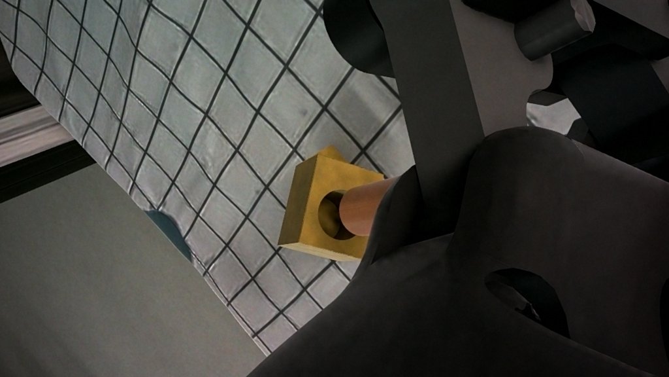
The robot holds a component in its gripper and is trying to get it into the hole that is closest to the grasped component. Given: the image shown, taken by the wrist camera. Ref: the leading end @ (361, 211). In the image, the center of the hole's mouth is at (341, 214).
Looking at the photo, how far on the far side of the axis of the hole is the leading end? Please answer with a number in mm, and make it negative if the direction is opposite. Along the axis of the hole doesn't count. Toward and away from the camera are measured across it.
1.5

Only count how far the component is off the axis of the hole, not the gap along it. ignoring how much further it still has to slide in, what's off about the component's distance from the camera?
it's too far
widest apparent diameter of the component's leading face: 50 px
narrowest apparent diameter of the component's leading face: 44 px
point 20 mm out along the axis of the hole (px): (356, 211)
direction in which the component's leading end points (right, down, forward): [-0.41, 0.11, 0.90]
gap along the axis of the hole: 23.1 mm
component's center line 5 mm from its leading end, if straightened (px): (365, 210)
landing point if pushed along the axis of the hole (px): (344, 214)
